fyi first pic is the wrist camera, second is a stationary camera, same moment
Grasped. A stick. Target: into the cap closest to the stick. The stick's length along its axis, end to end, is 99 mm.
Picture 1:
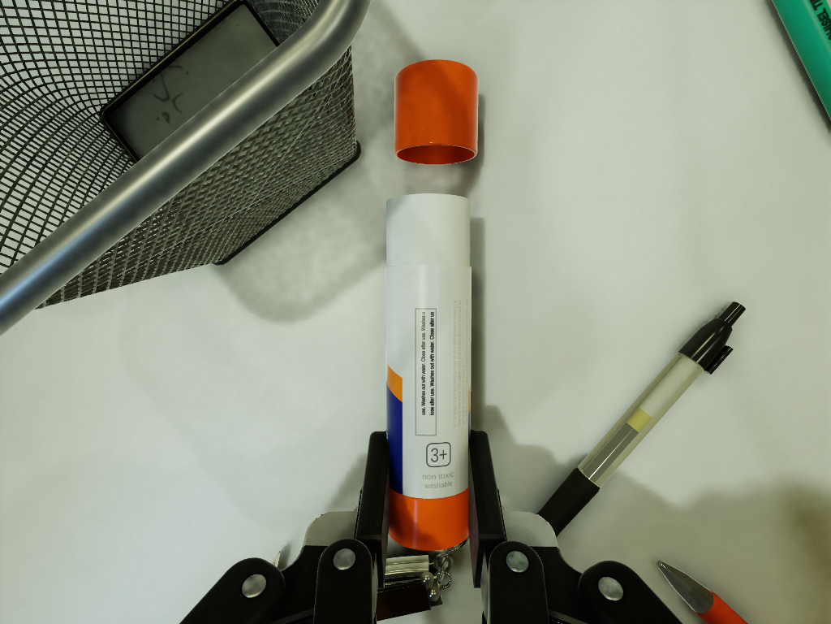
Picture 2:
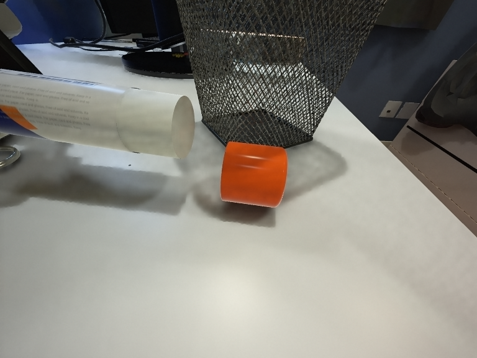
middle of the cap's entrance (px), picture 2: (226, 171)
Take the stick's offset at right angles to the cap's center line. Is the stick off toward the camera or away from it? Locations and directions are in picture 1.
toward
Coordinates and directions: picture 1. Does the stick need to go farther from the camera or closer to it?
Farther from the camera, by 18 mm.
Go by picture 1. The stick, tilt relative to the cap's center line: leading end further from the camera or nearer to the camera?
further
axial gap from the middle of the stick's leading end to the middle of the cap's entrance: 18 mm
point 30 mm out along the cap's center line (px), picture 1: (434, 246)
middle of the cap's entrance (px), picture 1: (435, 155)
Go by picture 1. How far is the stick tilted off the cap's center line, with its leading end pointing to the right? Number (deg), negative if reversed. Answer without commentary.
-1
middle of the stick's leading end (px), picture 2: (185, 129)
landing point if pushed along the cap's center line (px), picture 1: (428, 140)
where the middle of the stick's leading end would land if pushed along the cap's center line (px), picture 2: (227, 133)
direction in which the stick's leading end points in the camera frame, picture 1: [0.00, -1.00, -0.05]
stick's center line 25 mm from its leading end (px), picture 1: (428, 286)
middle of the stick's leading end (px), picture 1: (428, 202)
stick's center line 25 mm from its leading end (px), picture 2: (126, 120)
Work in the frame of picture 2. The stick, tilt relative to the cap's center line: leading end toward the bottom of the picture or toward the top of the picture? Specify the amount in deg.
2 deg down
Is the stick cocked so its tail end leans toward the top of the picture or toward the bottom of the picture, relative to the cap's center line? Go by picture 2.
up
